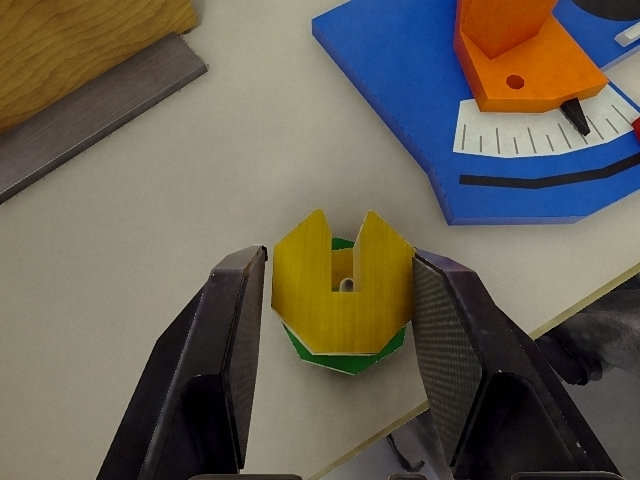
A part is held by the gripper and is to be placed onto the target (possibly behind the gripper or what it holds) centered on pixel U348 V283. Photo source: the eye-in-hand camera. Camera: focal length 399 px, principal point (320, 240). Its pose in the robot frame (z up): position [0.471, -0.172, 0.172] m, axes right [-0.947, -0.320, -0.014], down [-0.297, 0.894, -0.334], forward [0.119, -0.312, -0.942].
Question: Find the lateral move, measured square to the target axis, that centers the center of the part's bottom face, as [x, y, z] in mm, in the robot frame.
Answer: [-1.5, -6.7, 0.0]
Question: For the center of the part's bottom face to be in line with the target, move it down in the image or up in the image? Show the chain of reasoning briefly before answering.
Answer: Lower end at (340, 287), target at (348, 283)
Gap along the axis ≈ 20.6 mm
Pushed straight on, it lands at (338, 301)
Its miss has a component of 17.6 px down in the image
Scale that way ≈ 3.01 px/mm
Offset = 17.6 / 3.01 = 5.8 mm
Final answer: up
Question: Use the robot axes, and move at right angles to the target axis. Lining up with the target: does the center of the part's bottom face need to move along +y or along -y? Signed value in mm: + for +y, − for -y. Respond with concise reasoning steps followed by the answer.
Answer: Move right ≈ 3.5 mm, along [-0.95, -0.32, 0.00]
Move down in the image ≈ -5.8 mm, along [-0.32, 0.95, 0.00]
y: 3.5 × -0.32 + -5.8 × 0.95 = -6.6 mm
Final answer: -6.6
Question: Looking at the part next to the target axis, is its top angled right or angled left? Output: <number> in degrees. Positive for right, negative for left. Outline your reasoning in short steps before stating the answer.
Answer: Lower end at (340, 287)
10 mm back along its center line: (344, 279)
If it were straight, that would be at (341, 278)
The difference has a component of 2.8 px right
At about 3.96 px/mm, that's 2.8 / 3.96 = 0.7 mm
Its top leans asin(0.7 / 10) = 4° that way, so its lower end points left
Final answer: 4
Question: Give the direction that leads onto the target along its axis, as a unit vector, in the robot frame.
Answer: [0.00, 0.00, -1.00]
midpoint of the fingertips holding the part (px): (342, 247)
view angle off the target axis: 14°
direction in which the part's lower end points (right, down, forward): [-0.06, 0.31, 0.95]
